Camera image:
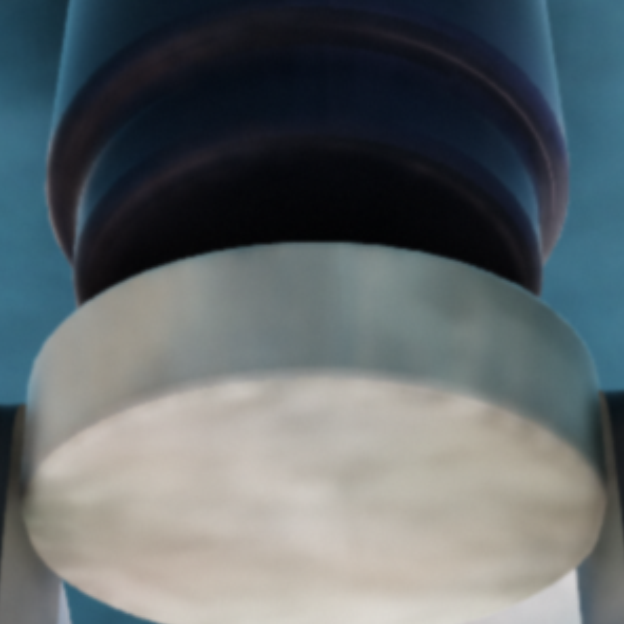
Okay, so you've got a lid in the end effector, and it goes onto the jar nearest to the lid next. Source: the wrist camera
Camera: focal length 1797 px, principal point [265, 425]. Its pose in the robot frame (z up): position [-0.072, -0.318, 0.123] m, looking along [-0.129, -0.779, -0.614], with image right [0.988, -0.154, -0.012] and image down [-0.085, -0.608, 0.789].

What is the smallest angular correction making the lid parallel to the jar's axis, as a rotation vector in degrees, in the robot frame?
[-8, 1, 0]
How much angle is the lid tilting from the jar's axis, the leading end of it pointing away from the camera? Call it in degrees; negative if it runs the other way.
-8.2
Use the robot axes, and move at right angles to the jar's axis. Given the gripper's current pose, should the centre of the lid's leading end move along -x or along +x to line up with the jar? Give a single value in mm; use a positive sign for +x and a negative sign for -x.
-0.3
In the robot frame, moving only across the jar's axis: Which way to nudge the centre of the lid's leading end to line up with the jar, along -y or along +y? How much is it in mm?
0.5 mm +y
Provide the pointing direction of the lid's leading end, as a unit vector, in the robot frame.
[0.01, 0.14, -0.99]
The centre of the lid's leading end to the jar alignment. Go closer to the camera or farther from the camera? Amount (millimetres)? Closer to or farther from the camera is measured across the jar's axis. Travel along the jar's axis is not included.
0.4 mm closer
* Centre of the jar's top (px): [307, 309]
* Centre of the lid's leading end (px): [312, 401]
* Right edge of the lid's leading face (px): [596, 399]
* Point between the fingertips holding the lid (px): [313, 526]
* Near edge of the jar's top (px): [306, 135]
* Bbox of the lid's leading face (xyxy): [28, 236, 598, 527]
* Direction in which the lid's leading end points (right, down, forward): [0.00, -0.87, 0.50]
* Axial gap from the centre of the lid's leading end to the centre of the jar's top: 8.3 mm
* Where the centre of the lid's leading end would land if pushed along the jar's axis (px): [312, 313]
